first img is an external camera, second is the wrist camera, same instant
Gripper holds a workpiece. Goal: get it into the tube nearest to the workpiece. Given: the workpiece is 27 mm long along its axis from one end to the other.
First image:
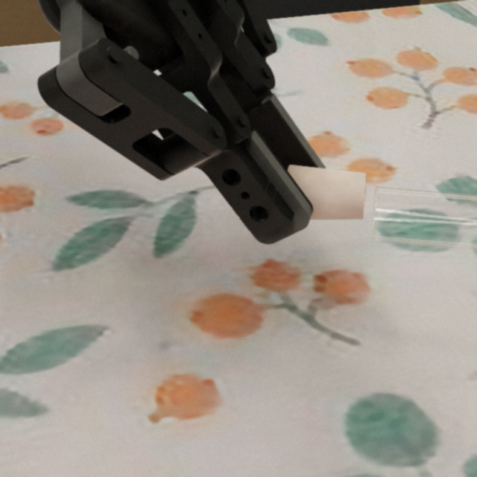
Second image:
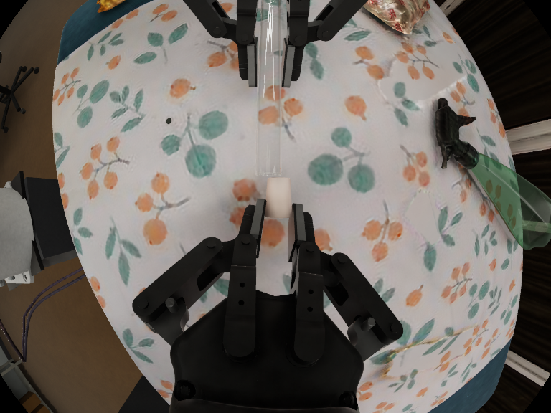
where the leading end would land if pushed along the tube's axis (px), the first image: (375, 197)
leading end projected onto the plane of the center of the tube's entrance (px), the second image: (278, 173)
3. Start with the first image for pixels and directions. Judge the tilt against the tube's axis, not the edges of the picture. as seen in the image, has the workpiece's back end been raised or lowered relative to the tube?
it's been lowered.
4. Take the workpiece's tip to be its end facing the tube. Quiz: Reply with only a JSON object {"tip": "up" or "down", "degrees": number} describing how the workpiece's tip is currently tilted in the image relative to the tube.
{"tip": "up", "degrees": 2}
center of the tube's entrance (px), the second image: (268, 175)
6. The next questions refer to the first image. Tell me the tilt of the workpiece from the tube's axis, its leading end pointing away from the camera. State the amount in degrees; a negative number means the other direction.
-1
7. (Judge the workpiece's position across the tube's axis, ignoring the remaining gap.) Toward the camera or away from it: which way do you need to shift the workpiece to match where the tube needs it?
Away
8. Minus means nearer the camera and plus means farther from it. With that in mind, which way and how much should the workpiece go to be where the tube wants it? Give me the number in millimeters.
+12.2 mm
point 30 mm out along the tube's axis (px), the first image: (288, 207)
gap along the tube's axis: 3.3 mm
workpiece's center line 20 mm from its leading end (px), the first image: (307, 193)
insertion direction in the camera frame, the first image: [0.99, 0.08, -0.08]
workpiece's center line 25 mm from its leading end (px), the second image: (278, 213)
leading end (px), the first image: (365, 196)
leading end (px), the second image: (278, 177)
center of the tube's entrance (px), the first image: (373, 214)
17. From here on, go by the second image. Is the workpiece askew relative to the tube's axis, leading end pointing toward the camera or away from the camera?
toward
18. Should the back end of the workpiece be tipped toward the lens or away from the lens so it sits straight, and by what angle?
Toward the lens, 2°
